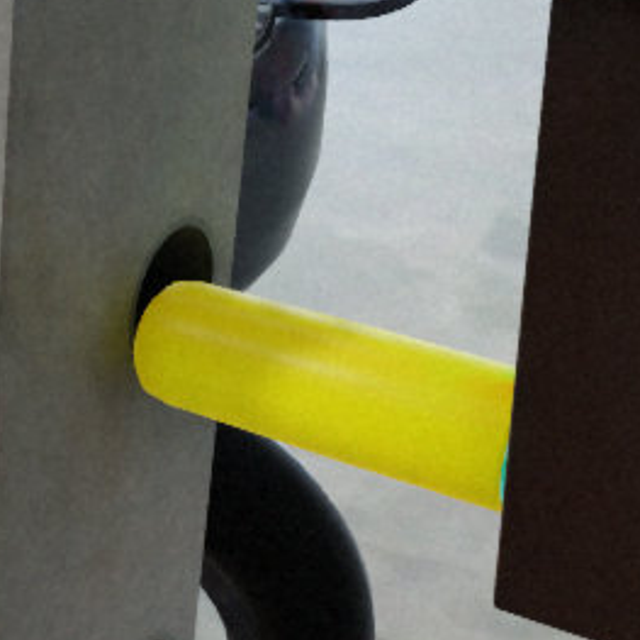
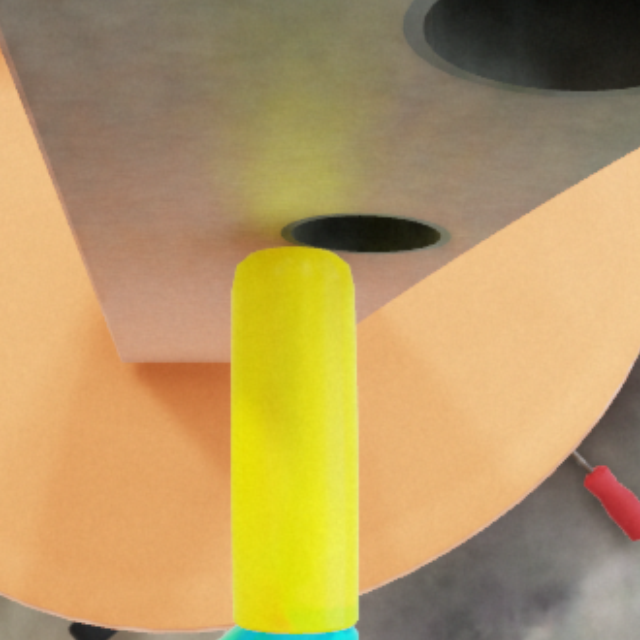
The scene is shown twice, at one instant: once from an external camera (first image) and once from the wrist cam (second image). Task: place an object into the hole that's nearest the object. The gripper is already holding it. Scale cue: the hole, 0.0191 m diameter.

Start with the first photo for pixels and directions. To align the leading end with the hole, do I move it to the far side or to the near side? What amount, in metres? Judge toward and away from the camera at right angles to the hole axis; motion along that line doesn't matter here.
0.0078 m to the far side
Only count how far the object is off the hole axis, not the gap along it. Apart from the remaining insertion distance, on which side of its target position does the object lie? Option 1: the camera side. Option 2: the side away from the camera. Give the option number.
1
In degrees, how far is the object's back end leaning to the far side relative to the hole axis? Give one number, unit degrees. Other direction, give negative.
+1
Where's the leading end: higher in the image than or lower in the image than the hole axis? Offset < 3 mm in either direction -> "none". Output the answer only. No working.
lower
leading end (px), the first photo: [152, 333]
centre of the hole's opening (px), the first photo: [175, 297]
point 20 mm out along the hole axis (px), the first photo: [313, 337]
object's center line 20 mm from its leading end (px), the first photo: [297, 376]
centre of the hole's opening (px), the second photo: [365, 235]
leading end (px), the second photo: [292, 251]
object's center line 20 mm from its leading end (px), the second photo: [294, 400]
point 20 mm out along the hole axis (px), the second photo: [364, 383]
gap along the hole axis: 0.0025 m
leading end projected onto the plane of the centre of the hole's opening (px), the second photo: [292, 233]
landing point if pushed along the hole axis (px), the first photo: [135, 328]
